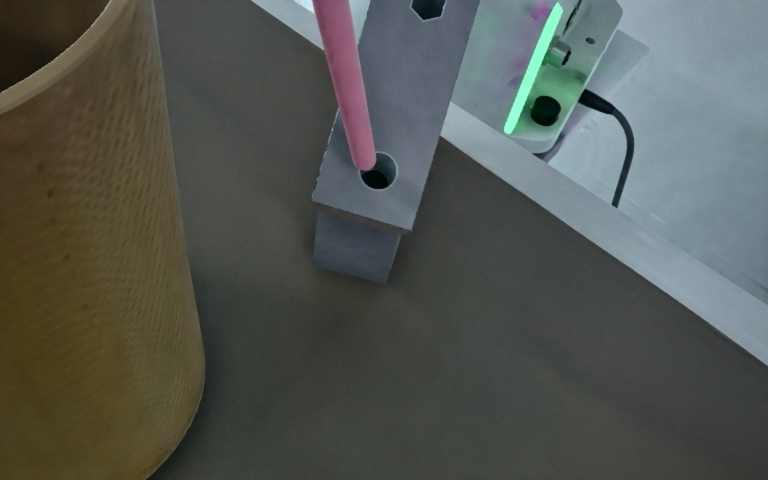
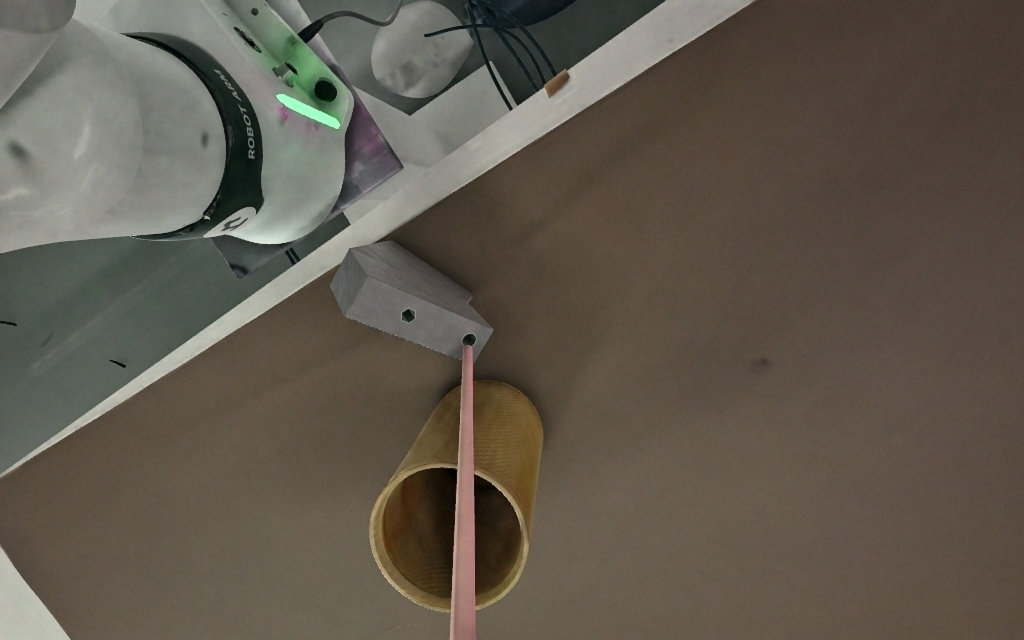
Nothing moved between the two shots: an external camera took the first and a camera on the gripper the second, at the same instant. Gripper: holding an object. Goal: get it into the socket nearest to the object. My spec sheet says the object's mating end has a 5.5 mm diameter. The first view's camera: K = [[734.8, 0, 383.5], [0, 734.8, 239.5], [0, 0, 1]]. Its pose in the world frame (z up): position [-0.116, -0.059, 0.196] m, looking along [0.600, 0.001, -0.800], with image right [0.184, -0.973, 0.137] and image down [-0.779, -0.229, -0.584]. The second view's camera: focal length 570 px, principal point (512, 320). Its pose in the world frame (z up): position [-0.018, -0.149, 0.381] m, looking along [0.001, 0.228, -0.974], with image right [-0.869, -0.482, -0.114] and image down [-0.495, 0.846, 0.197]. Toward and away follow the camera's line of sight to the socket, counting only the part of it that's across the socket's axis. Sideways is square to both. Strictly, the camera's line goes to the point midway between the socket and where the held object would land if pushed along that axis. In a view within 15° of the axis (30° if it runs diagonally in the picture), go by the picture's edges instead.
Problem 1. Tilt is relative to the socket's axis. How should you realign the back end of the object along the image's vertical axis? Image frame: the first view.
Tilt it down
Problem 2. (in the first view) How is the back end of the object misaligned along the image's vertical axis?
Tilted up
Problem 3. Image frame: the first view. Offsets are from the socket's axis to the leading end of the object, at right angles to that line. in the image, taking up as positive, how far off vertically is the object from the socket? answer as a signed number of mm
+1.5 mm
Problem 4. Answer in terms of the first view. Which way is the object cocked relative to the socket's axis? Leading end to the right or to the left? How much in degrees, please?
7° right
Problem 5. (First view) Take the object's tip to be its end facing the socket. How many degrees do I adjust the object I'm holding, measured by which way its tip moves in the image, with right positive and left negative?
-7°
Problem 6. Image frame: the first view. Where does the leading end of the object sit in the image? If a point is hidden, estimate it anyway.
(365, 162)
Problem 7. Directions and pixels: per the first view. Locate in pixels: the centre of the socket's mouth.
(378, 171)
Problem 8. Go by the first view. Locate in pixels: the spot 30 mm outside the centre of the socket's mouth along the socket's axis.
(384, 153)
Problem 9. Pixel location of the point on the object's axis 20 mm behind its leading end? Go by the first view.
(355, 115)
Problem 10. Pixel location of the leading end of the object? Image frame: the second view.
(467, 347)
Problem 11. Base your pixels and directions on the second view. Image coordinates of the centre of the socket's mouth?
(469, 340)
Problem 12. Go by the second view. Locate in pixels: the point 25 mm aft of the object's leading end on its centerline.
(467, 371)
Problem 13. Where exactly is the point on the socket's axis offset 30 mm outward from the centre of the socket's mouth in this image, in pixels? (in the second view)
(490, 365)
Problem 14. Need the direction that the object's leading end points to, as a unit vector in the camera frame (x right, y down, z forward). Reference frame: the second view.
[-0.06, -0.46, 0.89]
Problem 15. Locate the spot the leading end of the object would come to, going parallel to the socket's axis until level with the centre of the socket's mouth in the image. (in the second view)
(465, 344)
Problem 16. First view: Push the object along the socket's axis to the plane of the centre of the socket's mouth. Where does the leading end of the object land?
(364, 164)
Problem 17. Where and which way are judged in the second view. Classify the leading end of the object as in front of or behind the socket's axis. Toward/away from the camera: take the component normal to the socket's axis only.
behind
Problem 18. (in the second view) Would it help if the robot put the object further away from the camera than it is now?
No
